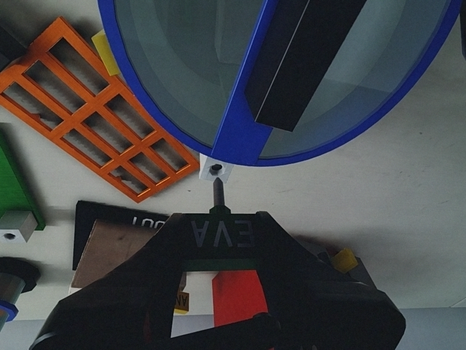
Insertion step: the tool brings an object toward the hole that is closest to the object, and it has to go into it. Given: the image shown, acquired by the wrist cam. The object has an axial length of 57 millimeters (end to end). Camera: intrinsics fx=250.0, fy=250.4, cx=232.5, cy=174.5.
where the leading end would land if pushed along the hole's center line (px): (216, 170)
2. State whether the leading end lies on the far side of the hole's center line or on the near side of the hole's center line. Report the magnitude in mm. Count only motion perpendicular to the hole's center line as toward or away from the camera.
0 mm
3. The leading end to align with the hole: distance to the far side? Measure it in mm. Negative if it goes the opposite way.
0
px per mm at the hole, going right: 1.6
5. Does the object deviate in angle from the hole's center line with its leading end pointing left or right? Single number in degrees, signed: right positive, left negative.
2
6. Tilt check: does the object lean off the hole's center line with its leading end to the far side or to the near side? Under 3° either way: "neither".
neither
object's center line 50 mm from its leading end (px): (221, 250)
